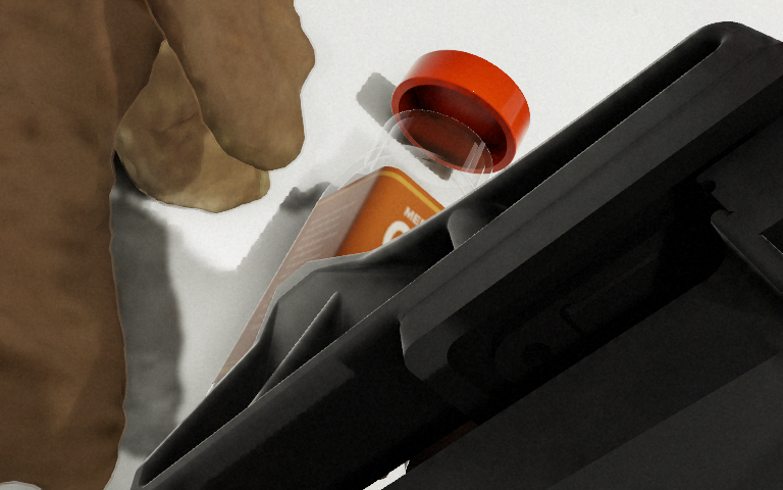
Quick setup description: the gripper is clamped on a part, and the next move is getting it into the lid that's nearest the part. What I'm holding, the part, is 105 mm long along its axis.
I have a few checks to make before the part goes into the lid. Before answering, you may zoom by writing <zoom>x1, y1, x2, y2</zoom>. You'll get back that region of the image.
<zoom>360, 50, 580, 270</zoom>
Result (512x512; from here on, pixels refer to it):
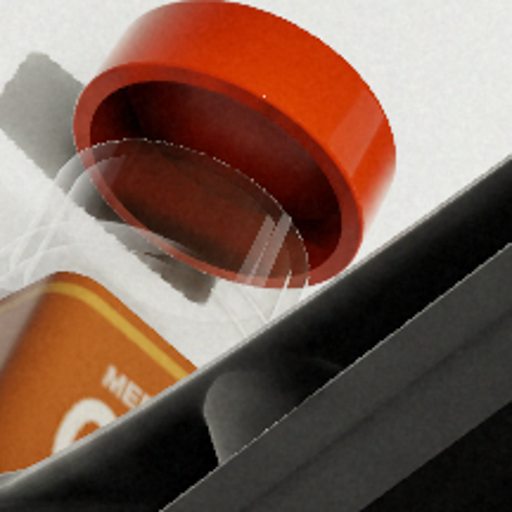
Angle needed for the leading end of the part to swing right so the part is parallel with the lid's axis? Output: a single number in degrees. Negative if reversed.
4
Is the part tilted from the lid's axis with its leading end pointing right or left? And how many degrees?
Left, 4 degrees
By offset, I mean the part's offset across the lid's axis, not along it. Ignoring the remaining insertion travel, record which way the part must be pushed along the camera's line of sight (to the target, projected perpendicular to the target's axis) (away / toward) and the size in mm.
Toward, 4.1 mm
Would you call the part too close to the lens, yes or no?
No
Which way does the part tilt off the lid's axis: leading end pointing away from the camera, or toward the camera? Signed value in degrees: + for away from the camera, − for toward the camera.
7
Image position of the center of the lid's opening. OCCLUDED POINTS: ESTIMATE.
(213, 184)
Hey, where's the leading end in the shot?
(177, 241)
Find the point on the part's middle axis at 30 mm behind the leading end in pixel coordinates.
(97, 407)
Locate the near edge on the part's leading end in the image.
(224, 160)
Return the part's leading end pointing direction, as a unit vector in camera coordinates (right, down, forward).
[0.38, -0.79, 0.49]
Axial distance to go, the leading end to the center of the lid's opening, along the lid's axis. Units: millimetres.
8.3 mm
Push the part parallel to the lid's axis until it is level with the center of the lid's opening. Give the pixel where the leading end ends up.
(203, 197)
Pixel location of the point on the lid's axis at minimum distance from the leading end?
(186, 228)
